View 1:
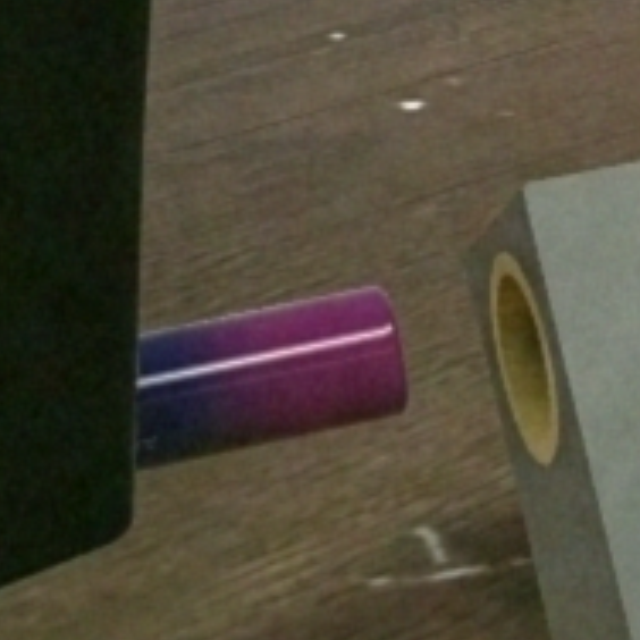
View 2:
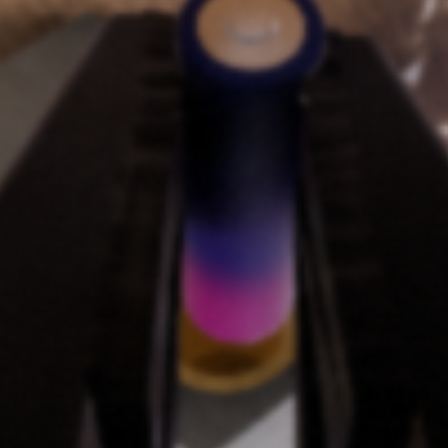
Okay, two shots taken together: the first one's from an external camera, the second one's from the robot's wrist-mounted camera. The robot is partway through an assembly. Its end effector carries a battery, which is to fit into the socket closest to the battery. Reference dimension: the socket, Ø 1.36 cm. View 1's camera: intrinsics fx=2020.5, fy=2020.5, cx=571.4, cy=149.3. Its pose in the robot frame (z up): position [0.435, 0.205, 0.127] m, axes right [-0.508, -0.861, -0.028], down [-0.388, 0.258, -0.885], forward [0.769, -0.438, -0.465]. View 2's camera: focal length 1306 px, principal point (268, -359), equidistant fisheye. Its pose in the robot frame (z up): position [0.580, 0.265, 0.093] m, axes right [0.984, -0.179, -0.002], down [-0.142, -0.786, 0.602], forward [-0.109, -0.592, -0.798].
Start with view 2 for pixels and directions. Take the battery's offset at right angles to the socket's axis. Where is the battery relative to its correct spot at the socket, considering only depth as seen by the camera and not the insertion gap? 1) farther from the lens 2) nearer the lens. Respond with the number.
2

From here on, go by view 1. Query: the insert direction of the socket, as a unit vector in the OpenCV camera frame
[0.94, -0.18, 0.28]

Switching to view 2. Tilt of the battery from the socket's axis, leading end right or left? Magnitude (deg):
left, 1°

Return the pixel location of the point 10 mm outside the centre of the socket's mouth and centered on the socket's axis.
(221, 274)

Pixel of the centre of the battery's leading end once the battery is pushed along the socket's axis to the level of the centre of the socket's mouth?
(238, 335)

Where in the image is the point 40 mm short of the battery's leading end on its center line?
(249, 55)

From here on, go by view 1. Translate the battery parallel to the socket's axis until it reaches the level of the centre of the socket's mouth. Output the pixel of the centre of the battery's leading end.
(515, 323)

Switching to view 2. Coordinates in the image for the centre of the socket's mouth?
(222, 315)

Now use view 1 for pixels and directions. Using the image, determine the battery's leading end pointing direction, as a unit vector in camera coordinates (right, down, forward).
[0.95, -0.18, 0.25]

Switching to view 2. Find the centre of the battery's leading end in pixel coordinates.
(238, 297)

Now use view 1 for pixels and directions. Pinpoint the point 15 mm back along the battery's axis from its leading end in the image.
(203, 390)

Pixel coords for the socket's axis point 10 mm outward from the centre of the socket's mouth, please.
(399, 384)

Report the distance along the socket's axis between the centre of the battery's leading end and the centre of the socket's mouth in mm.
9.7 mm

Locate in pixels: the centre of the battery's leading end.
(396, 349)

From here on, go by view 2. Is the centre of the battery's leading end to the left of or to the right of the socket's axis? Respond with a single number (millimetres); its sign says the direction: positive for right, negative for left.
+1.5

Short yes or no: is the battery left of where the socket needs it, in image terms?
No

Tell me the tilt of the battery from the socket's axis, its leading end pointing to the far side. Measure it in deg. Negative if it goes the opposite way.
-1

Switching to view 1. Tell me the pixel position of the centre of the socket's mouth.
(523, 358)

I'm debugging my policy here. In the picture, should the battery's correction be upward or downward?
Downward
